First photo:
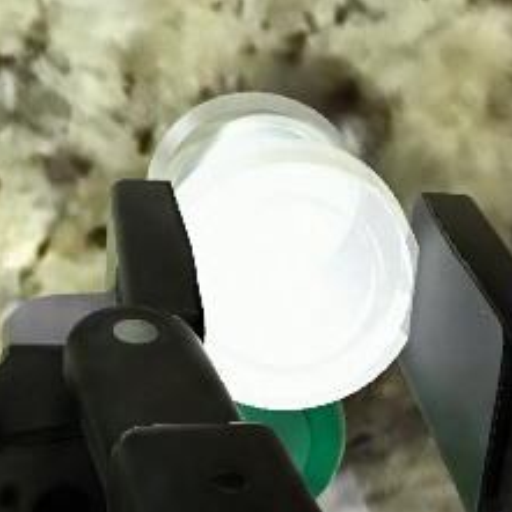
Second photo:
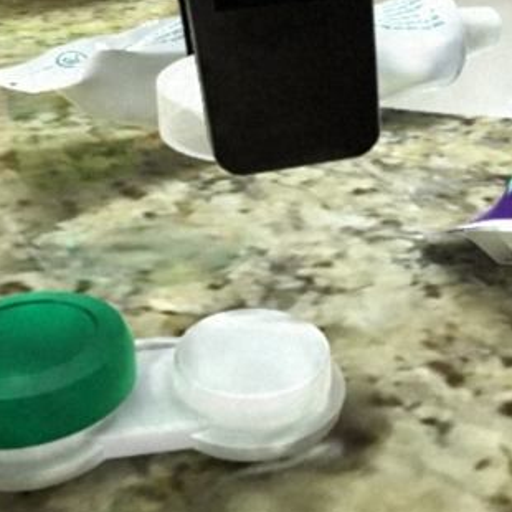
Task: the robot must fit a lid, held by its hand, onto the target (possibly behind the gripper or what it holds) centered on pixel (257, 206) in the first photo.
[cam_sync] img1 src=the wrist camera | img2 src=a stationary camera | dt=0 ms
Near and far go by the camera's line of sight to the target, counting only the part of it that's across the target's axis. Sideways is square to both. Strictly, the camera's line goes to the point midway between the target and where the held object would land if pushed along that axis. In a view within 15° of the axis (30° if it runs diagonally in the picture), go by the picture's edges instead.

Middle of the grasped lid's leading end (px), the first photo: [279, 264]
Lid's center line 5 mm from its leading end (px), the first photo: [286, 281]
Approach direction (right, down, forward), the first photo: [0.04, -0.22, 0.98]
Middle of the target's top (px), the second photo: [250, 348]
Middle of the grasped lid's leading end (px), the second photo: [269, 120]
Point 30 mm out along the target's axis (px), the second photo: [245, 178]
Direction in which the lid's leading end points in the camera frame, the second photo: [0.04, 0.88, 0.47]
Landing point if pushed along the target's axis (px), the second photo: [273, 340]
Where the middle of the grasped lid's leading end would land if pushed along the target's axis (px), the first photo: [248, 179]
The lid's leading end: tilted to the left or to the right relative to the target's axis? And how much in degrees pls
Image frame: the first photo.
Left, 0.2 degrees
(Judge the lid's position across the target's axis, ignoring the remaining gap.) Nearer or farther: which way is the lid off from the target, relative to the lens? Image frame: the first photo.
Nearer
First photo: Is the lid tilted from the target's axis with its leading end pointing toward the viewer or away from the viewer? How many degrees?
Toward, 4.2 degrees
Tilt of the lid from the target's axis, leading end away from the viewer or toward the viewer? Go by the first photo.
Toward
